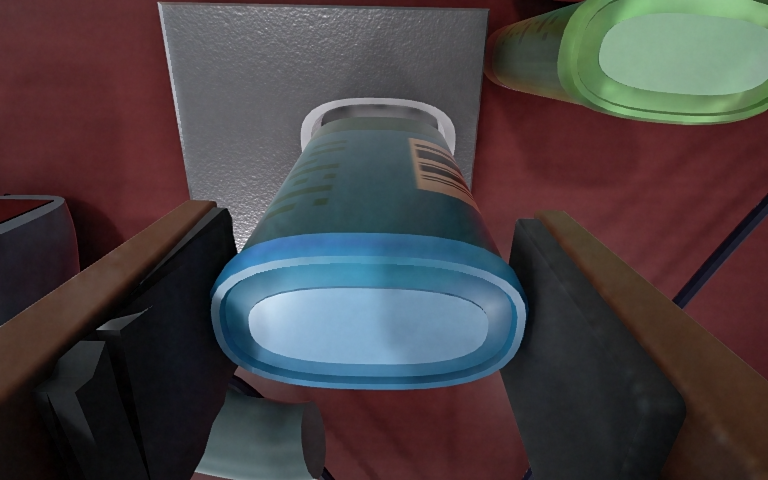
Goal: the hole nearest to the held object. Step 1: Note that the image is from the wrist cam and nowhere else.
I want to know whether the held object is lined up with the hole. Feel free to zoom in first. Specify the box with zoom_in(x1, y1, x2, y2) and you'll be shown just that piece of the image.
zoom_in(140, 0, 550, 410)
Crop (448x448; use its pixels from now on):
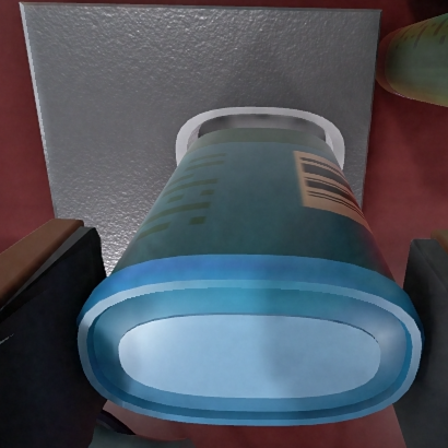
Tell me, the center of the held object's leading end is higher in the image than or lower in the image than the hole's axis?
Lower
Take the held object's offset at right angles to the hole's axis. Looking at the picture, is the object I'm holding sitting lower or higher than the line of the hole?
lower
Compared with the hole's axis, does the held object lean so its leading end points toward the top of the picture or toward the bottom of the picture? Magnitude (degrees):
4 deg up
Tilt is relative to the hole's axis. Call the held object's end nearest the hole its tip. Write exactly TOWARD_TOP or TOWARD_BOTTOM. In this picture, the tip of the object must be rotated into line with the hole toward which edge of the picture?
TOWARD_BOTTOM
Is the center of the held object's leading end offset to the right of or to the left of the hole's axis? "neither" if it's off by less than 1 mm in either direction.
neither
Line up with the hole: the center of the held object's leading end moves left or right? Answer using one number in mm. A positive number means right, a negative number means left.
-0.4
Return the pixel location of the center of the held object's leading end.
(260, 168)
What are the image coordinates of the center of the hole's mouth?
(259, 156)
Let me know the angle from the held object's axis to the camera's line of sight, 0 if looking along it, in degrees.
16
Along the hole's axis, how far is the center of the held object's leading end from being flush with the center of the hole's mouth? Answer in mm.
Hard to tell when looking along the axis: roughly 2 to 16 mm. A side view would help.
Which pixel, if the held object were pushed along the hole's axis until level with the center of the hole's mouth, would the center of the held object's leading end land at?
(261, 162)
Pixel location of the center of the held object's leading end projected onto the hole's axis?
(259, 161)
